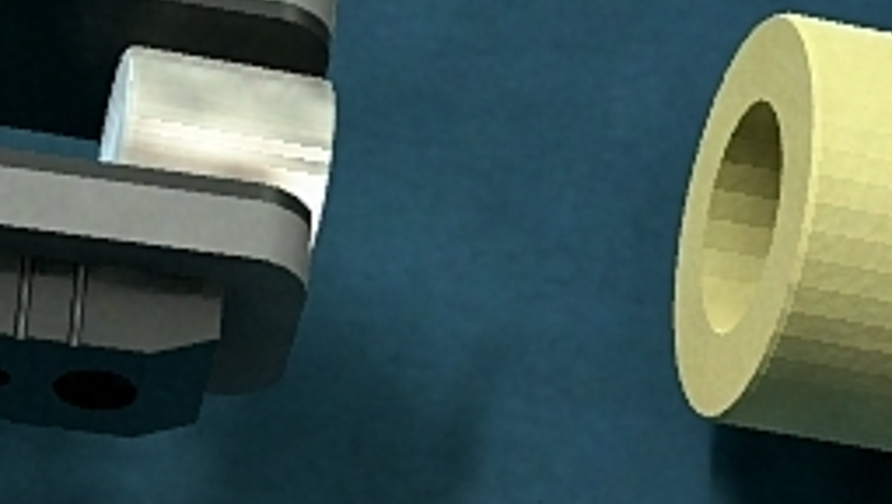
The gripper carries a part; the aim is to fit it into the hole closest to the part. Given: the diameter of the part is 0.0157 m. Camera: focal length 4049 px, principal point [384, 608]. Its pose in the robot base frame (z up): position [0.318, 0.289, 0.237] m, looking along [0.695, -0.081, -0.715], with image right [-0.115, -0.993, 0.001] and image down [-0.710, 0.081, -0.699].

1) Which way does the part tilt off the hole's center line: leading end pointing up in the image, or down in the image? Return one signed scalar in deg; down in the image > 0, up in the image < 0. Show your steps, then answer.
Leading end at [313, 179]
10 mm back along its center line: [190, 158]
If it were straight, that would be at [191, 157]
The difference has a component of 1.1 px down in the image
At about 12.76 px/mm, that's 1.1 / 12.76 = 0.1 mm
Its rear end leans asin(0.1 / 10) = 1° that way, so its leading end points up in the image
=> -1

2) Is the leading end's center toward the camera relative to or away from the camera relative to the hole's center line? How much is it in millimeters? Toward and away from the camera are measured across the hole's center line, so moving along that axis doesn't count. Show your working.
Leading end at [313, 179], hole at [740, 216]
Gap along the axis ≈ 34.0 mm
Pushed straight in, it lands at [717, 251]
Its miss has a component of 16.1 px away from the camera
Scale that way ≈ 3.61 px/mm
Offset = 16.1 / 3.61 = 4.5 mm
=> Away, 4.5 mm

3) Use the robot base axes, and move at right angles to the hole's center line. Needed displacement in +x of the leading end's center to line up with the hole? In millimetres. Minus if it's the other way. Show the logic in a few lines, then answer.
Move down in the image ≈ -3.1 mm, along [-0.60, 0.25, -0.76]
Move away from the camera ≈ -4.5 mm, along [0.80, 0.11, -0.59]
x: -3.1 × -0.6 + -4.5 × 0.8 = -1.7 mm
=> -1.7

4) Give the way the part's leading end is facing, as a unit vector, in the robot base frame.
[-0.09, -0.97, -0.23]

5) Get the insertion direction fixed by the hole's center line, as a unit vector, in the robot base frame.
[-0.06, -0.96, -0.26]

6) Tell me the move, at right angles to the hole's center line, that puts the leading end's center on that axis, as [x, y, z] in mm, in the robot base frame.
[-1.7, -1.3, 5.0]

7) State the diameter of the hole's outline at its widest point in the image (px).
238 px

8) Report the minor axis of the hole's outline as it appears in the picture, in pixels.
69 px

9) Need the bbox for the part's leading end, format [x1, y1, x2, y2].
[292, 80, 336, 278]

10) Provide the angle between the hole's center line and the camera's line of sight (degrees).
73°

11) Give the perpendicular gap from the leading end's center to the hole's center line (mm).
5.4 mm
